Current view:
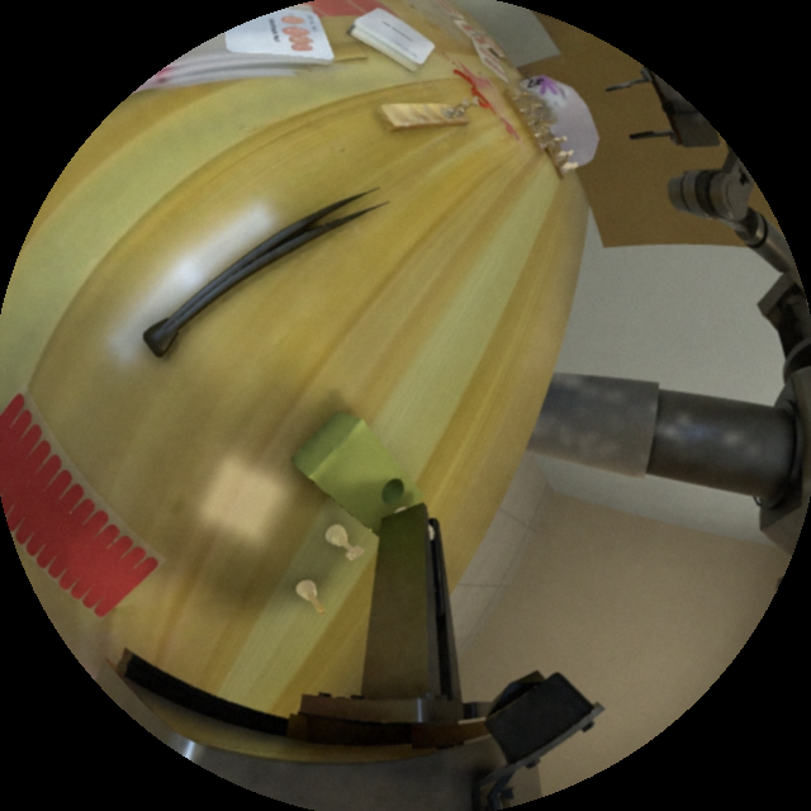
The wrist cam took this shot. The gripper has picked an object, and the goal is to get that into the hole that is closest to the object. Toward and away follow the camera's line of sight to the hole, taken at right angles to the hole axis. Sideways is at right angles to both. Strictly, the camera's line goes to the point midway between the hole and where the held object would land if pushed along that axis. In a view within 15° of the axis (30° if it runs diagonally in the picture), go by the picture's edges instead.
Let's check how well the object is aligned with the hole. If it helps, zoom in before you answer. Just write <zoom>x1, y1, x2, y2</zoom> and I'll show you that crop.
<zoom>350, 430, 480, 560</zoom>
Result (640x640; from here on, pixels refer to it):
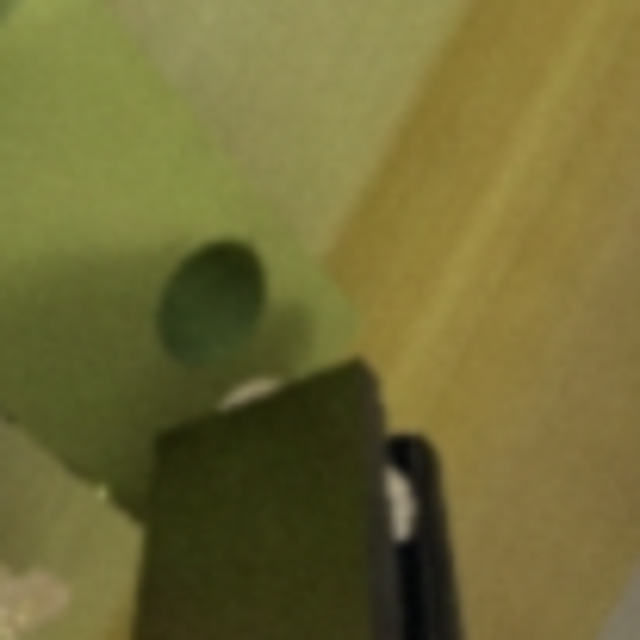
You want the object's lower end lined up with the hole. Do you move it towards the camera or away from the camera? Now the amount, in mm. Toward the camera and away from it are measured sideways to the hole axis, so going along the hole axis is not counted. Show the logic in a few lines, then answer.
Leading end at (254, 432), hole at (213, 304)
Gap along the axis ≈ 3.4 mm
Pushed straight in, it lands at (234, 419)
Its miss has a component of 79.3 px away from the camera
Scale that way ≈ 6.65 px/mm
Offset = 79.3 / 6.65 = 11.9 mm
=> Towards, 11.9 mm
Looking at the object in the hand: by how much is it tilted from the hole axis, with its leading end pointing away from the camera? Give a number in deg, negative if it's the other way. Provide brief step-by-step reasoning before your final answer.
If it were straight, the object would be seen about 49° from end-on
It's seen about 41° from end-on
Its back end leans 49 - 41 = 8° towards the camera, so its leading end points away from the camera
=> 8
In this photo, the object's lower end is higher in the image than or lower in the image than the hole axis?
Lower
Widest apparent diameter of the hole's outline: 136 px
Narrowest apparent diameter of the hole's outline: 97 px
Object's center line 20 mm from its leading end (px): (372, 505)
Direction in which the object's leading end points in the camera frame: [-0.56, -0.04, 0.83]
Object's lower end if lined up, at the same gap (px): (234, 315)
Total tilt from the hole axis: 8°
